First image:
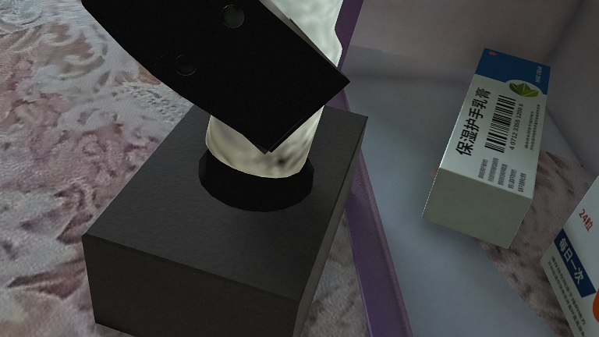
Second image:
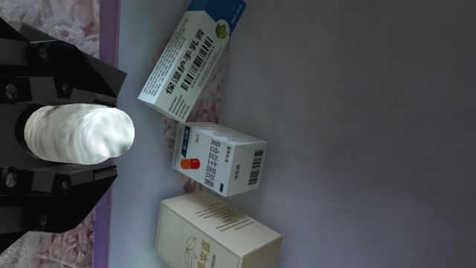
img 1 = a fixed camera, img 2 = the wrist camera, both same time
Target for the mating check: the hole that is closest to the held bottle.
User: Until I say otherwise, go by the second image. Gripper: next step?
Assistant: Swing the held bottle's back end 14° left and 12° toward the bottom of the picture, pivoting on its leading end. Then guide it straight in.
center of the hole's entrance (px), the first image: (257, 170)
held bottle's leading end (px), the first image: (253, 157)
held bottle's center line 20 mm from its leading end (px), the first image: (271, 93)
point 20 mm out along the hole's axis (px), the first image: (262, 115)
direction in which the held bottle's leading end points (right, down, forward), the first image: [-0.29, 0.88, 0.38]
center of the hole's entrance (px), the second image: (53, 129)
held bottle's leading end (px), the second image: (53, 133)
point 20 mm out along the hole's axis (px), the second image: (65, 139)
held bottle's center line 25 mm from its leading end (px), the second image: (78, 132)
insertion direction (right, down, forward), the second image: [-0.69, -0.26, 0.68]
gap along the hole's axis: 6 mm
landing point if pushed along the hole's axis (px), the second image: (50, 130)
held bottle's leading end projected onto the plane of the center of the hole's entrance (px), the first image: (251, 171)
